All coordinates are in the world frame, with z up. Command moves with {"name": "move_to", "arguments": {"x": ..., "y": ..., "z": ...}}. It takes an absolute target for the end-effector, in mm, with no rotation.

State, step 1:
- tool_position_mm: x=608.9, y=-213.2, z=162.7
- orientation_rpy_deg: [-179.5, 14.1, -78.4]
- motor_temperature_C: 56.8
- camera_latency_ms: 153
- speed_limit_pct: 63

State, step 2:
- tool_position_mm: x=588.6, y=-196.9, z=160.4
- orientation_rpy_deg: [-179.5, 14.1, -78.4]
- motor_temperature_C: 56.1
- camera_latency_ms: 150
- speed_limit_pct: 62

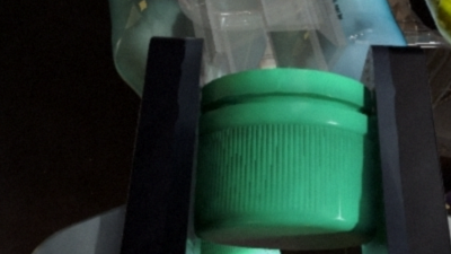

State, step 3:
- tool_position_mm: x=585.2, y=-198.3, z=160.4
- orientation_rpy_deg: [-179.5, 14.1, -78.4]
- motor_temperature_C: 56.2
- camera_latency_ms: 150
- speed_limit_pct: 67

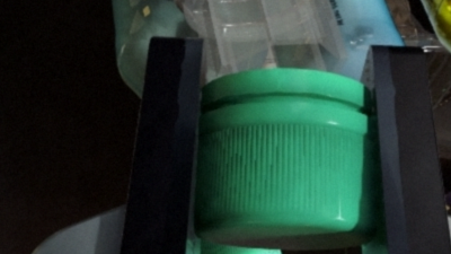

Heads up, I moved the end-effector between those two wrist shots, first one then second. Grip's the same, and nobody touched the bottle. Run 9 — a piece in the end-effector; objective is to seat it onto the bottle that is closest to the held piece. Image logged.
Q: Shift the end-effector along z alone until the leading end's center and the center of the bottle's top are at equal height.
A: {"name": "move_to", "arguments": {"x": 585.2, "y": -198.3, "z": 156.7}}
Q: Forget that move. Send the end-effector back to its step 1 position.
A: {"name": "move_to", "arguments": {"x": 608.9, "y": -213.2, "z": 162.7}}
